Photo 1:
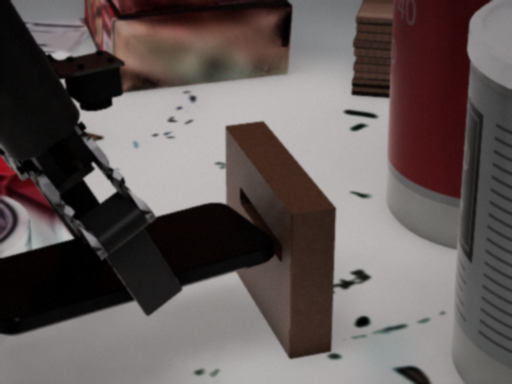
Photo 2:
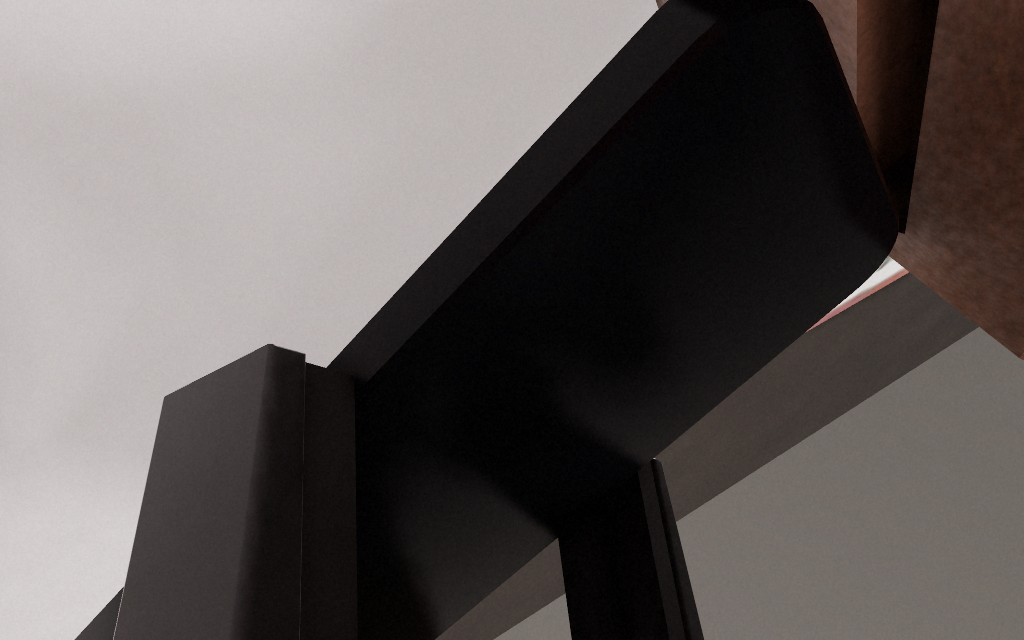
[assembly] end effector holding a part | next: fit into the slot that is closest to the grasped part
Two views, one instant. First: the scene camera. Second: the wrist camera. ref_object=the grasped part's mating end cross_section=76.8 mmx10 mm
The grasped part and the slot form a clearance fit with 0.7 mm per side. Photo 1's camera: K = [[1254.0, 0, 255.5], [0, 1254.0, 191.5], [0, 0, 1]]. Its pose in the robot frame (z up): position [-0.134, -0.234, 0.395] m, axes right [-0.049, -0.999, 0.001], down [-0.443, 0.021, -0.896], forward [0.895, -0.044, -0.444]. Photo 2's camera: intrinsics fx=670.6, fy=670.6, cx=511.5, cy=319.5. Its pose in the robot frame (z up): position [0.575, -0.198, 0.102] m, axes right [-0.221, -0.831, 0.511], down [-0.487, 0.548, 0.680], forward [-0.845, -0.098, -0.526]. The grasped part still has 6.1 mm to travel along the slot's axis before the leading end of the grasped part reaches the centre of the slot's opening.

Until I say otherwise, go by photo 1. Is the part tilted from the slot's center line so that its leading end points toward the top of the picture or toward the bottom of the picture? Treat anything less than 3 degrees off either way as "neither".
Up

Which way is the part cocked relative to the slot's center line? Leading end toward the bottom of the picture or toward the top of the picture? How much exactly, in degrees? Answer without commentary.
6 degrees up

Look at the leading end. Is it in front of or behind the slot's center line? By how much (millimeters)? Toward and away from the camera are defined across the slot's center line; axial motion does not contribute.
1.4 mm in front

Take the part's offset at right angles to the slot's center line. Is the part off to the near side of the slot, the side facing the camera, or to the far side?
near

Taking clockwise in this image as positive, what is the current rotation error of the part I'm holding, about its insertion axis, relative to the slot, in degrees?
-5°

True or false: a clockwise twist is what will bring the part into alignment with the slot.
True

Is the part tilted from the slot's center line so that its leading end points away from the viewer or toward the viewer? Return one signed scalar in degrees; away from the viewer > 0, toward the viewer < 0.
7

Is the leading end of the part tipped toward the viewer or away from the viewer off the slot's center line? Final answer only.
Away
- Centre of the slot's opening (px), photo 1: (260, 223)
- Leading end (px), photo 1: (251, 227)
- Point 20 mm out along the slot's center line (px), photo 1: (226, 228)
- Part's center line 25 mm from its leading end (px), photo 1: (211, 238)
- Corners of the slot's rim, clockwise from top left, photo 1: (239, 186), (282, 246), (282, 264), (240, 203)
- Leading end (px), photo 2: (850, 125)
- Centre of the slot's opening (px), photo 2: (888, 88)
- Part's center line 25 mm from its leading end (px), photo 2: (713, 249)
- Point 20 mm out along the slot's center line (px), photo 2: (773, 187)
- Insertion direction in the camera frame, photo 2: [0.74, -0.66, -0.13]
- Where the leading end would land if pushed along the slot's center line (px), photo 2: (885, 95)
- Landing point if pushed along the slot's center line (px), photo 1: (261, 226)
